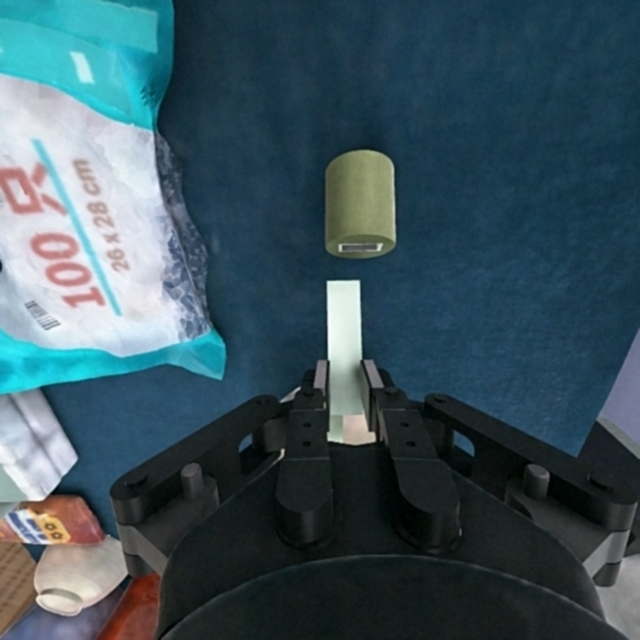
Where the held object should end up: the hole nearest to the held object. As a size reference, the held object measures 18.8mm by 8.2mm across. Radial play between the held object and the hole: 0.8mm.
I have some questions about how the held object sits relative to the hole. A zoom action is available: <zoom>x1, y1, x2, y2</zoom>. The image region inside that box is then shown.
<zoom>230, 230, 430, 430</zoom>
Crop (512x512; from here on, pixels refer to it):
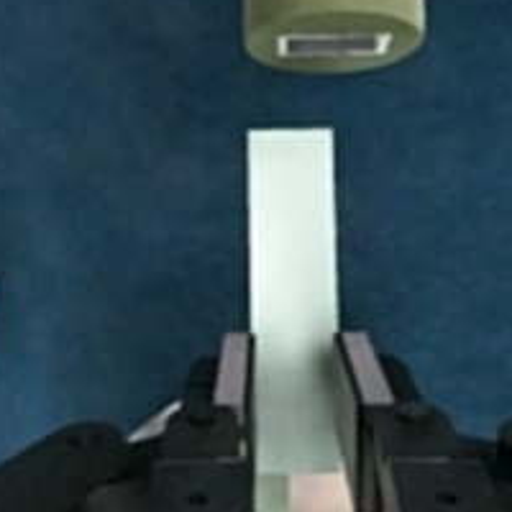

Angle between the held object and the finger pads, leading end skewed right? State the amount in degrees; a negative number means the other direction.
0

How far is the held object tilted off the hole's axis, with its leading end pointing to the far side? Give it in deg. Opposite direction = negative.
0

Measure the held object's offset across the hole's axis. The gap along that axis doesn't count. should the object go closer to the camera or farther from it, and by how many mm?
closer to the camera, 9 mm

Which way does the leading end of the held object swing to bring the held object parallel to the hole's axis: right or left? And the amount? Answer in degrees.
1 degree right

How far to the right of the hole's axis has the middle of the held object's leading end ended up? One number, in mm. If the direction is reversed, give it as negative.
-10

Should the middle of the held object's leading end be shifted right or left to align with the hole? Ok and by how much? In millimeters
10 mm right

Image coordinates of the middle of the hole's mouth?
[332, 45]

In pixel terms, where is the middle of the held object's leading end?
[289, 134]

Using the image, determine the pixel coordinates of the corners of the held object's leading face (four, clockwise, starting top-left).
[249, 130], [331, 129], [327, 137], [248, 139]

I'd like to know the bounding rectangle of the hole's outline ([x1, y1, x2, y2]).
[286, 36, 382, 53]

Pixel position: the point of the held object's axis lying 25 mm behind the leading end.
[291, 240]

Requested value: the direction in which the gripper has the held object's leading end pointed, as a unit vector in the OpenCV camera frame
[-0.01, -0.99, 0.11]

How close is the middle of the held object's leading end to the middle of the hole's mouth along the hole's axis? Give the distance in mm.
18 mm

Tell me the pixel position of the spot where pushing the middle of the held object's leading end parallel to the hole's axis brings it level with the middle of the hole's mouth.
[288, 59]

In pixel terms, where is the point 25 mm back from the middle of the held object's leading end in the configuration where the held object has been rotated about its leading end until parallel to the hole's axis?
[289, 240]
